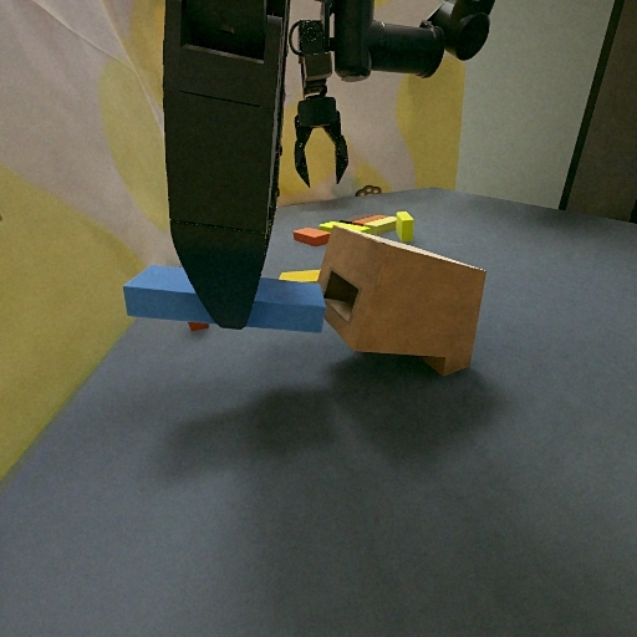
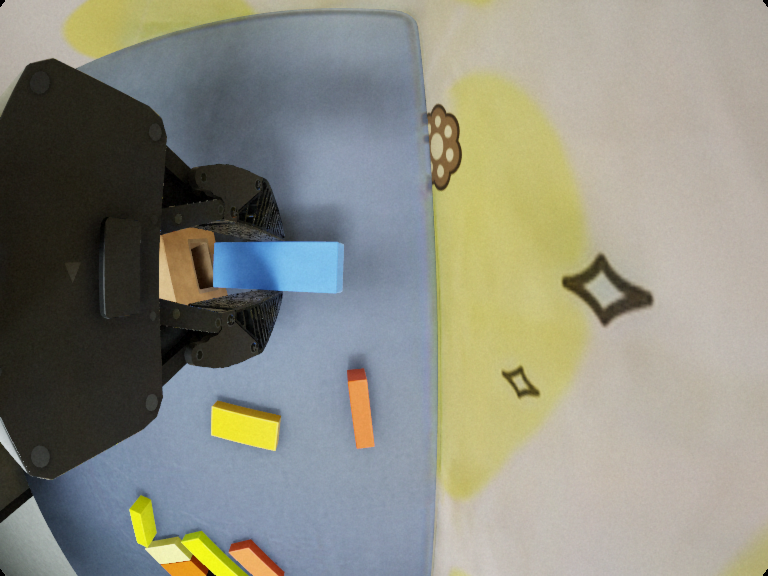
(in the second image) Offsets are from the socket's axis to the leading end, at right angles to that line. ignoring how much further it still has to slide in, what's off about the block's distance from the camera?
it's too far
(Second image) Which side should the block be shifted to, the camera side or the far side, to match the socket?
The camera side, 8 mm.
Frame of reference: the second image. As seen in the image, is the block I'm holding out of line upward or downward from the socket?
downward
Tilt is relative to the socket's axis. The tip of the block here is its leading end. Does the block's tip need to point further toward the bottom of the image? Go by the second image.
Yes
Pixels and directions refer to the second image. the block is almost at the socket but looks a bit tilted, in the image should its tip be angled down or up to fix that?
its tip should be angled down.
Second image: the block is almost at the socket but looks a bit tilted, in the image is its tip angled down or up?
its tip is angled up.
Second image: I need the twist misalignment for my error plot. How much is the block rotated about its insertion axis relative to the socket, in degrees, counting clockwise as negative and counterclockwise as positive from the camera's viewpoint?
-5°
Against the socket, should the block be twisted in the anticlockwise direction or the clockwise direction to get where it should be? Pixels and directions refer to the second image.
anticlockwise
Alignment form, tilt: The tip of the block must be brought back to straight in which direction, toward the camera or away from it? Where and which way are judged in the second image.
The tip must be brought back 5° away from the camera.
